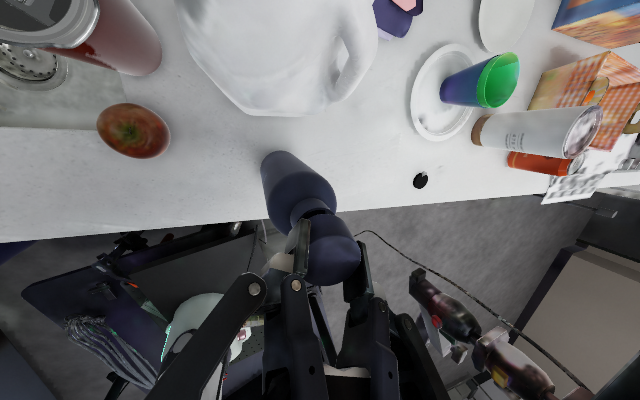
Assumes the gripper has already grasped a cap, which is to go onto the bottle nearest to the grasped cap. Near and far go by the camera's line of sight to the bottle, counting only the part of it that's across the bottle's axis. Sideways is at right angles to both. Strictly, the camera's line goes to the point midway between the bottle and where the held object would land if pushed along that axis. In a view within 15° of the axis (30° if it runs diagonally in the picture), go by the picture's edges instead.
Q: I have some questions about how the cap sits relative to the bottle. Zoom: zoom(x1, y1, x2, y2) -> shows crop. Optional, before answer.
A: zoom(260, 180, 360, 280)
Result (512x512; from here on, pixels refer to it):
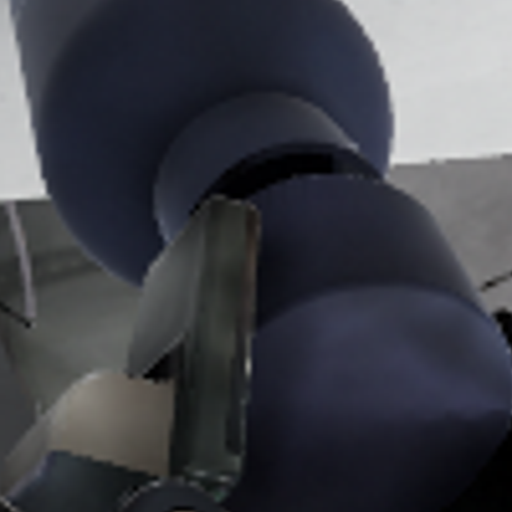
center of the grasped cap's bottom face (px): x=317, y=295
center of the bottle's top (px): x=291, y=245
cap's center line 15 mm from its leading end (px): x=338, y=360
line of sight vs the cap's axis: 37.2°
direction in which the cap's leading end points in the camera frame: [-0.18, -0.41, 0.90]
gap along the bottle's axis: 12.3 mm
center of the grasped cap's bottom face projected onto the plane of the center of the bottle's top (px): x=292, y=254
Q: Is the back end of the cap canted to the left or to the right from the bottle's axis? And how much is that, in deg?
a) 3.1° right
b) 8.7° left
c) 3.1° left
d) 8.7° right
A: b
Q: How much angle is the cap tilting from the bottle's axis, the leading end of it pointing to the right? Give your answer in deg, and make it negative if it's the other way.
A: 8.7
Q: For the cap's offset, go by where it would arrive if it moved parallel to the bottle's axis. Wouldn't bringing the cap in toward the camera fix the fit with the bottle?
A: Yes
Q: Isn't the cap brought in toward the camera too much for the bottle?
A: No
